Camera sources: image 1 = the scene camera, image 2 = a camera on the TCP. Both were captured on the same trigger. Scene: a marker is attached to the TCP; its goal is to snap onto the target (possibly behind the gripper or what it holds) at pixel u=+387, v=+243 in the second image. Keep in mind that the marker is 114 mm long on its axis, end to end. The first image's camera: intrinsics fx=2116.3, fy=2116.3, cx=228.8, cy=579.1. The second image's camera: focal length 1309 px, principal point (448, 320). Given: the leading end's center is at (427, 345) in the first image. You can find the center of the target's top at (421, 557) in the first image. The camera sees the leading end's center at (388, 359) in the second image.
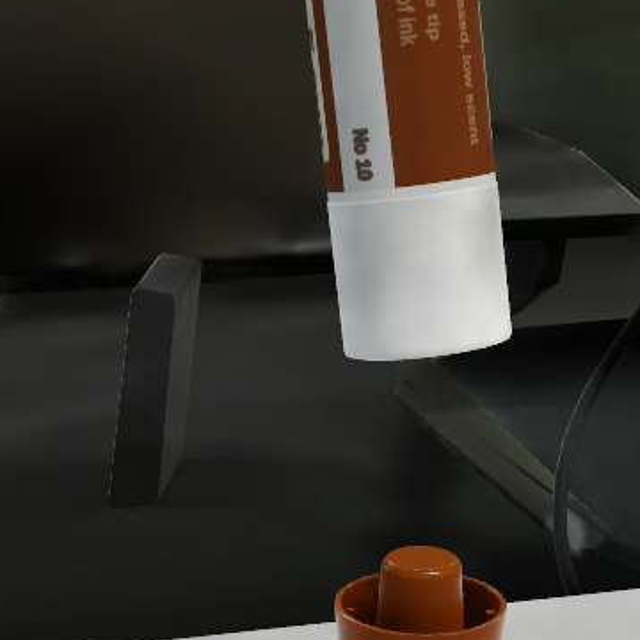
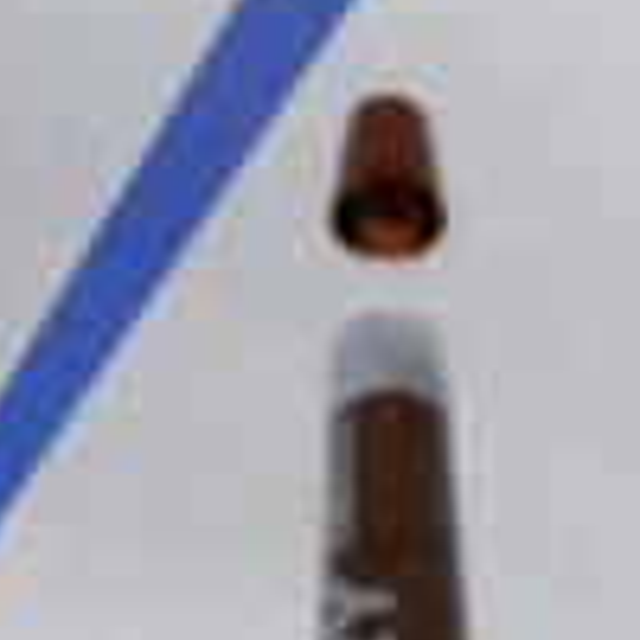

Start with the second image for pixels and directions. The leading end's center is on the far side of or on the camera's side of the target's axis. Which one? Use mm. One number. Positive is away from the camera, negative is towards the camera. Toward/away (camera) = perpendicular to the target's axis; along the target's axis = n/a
-0.1
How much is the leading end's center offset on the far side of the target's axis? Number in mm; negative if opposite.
-0.1
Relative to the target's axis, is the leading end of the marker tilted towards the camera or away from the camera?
away
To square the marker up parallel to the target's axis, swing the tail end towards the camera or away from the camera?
away
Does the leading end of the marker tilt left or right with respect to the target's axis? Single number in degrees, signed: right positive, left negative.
-1.1
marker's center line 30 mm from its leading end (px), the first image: (397, 56)
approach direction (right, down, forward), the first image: [0.01, 0.93, 0.38]
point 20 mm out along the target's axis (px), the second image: (387, 338)
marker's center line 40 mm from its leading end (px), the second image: (393, 568)
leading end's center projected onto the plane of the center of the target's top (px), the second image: (388, 242)
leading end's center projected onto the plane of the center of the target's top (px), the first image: (422, 557)
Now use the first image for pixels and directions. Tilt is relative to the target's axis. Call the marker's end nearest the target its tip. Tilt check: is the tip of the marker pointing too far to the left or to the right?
right
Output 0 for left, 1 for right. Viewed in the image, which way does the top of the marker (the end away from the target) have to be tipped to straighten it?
1
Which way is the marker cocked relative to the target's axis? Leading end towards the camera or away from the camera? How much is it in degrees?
towards, 7.9°
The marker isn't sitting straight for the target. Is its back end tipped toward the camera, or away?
Away
